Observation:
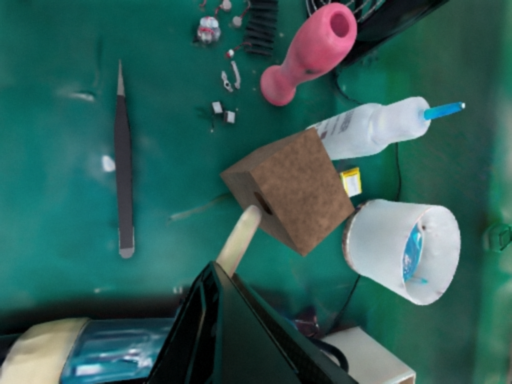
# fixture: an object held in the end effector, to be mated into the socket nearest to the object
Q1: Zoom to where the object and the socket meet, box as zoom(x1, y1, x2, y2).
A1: zoom(190, 170, 290, 270)
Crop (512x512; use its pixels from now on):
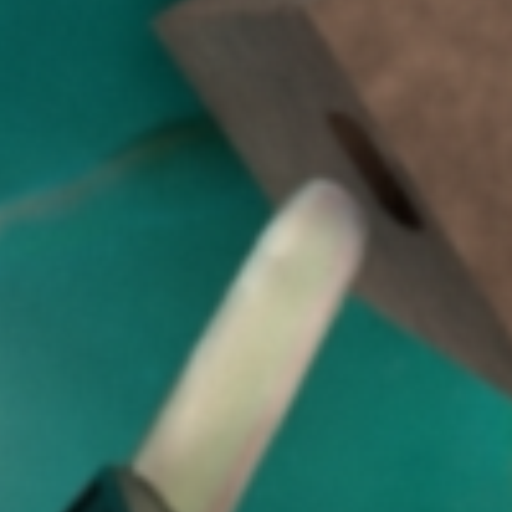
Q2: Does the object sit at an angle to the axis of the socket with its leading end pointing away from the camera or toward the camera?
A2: away
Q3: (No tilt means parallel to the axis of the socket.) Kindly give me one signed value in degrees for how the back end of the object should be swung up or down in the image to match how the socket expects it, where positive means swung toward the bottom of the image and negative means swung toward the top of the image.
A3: -22°
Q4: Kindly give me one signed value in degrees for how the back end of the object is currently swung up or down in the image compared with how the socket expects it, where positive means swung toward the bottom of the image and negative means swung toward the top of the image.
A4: +22°
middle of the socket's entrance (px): (373, 171)
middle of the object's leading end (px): (341, 192)
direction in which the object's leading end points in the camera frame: [0.47, -0.81, 0.34]
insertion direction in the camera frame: [0.78, -0.58, 0.25]
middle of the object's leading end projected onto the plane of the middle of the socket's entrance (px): (371, 169)
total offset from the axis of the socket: 0 mm
